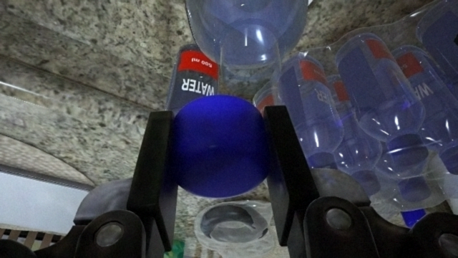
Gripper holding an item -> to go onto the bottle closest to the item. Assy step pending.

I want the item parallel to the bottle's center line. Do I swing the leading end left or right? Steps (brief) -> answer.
Leading end at (218, 128)
20 mm back along its center line: (221, 178)
If it were straight, that would be at (216, 180)
The difference has a component of 5.1 px right
At about 3.38 px/mm, that's 5.1 / 3.38 = 1.5 mm
Its back end leans asin(1.5 / 20) = 4° that way, so its leading end points left
Answer: right
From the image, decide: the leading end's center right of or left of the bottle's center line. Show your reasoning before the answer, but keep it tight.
Leading end at (218, 128), bottle at (250, 72)
Gap along the axis ≈ 30.5 mm
Pushed straight on, it lands at (221, 71)
Its miss has a component of 29.2 px left
Scale that way ≈ 2.42 px/mm
Offset = 29.2 / 2.42 = 12.1 mm
Answer: left
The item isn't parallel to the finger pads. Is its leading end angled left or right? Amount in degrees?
0°
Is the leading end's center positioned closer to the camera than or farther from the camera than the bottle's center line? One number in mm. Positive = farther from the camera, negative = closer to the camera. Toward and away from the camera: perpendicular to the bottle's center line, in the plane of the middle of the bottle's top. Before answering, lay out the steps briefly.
Leading end at (218, 128), bottle at (250, 72)
Gap along the axis ≈ 30.5 mm
Pushed straight on, it lands at (221, 71)
Its miss has a component of 1.0 px closer to the camera
Scale that way ≈ 1.93 px/mm
Offset = 1.0 / 1.93 = 0.5 mm
Answer: -0.5
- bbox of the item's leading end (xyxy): [172, 94, 263, 155]
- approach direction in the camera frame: [0.01, -0.77, 0.64]
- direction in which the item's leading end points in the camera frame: [-0.07, -0.74, 0.67]
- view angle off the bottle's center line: 39°
